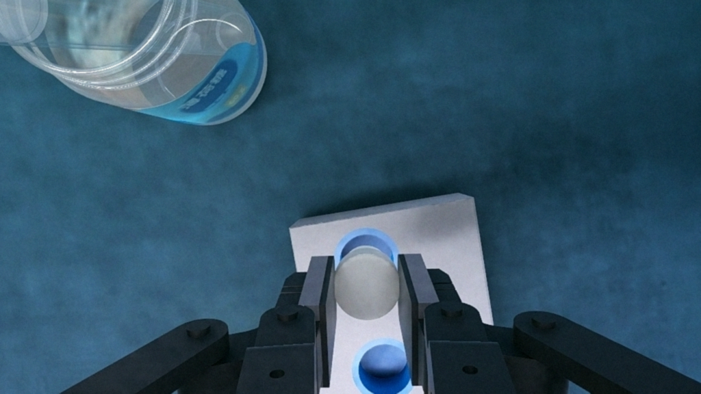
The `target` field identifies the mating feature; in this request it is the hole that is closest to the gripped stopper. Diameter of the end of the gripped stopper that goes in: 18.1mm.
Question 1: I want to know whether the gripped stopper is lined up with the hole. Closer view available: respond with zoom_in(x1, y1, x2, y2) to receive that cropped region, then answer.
zoom_in(290, 160, 420, 290)
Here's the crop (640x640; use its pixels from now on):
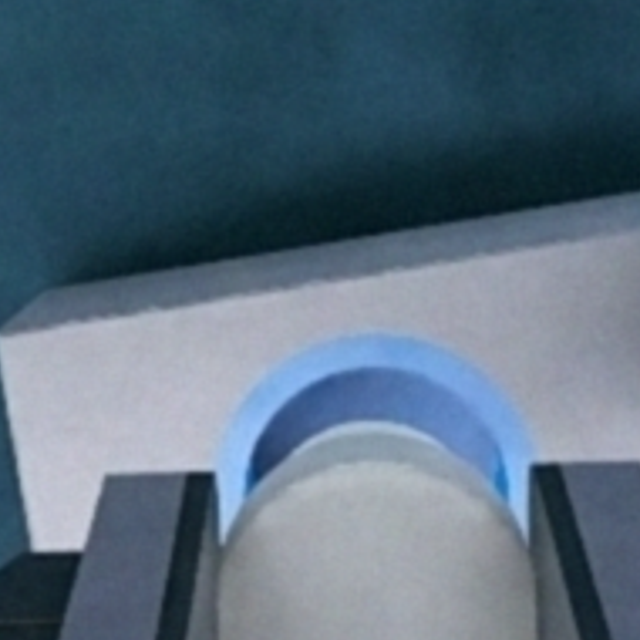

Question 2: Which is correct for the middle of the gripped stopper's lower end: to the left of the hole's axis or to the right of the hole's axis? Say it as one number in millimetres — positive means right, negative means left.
-0.6

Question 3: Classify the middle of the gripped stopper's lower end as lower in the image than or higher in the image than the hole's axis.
higher

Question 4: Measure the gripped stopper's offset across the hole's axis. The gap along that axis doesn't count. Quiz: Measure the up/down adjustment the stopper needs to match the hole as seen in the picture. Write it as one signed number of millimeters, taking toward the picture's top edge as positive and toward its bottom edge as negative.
-3.3 mm
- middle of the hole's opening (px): (376, 498)
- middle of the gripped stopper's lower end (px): (371, 531)
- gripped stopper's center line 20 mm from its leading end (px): (375, 591)
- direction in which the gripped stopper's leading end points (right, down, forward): [0.02, -0.06, 1.00]
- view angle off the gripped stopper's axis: 11°
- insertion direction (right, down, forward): [0.02, -0.06, 1.00]

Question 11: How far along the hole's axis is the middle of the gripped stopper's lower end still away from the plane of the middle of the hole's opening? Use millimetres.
Can't tell exactly when looking along the axis: roughly 17 to 39 mm. A look from the side would settle it.
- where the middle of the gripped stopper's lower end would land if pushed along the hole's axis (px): (369, 460)
